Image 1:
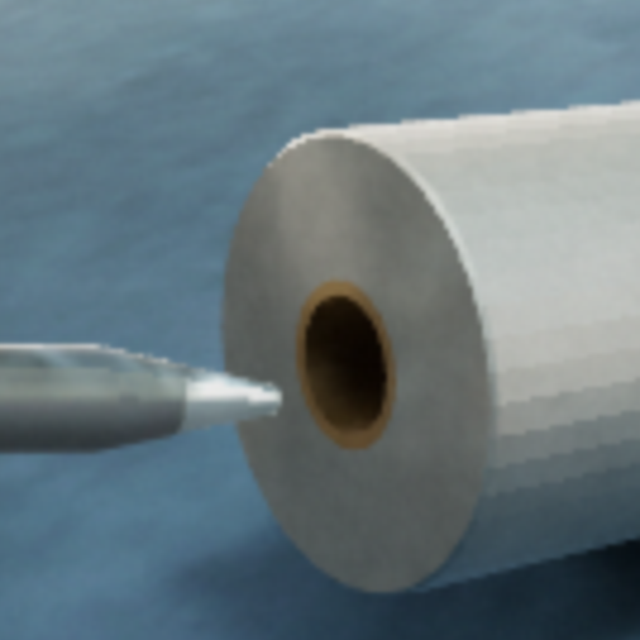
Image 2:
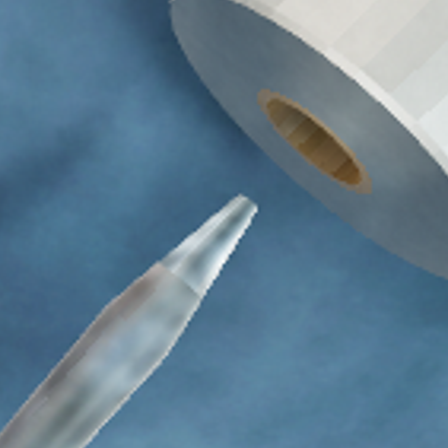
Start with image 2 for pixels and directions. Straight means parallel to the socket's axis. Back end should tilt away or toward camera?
away

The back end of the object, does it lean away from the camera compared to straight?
No

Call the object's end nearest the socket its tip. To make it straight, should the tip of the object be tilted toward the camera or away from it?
The tip should be tilted 7° toward the camera.

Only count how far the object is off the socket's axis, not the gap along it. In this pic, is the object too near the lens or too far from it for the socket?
Too far

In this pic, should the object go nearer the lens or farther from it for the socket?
Nearer

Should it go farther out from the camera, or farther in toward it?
Farther in toward the camera, 2.1 mm.

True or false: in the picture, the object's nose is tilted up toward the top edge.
True

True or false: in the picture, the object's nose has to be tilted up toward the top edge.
False

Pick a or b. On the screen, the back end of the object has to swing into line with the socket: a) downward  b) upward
b
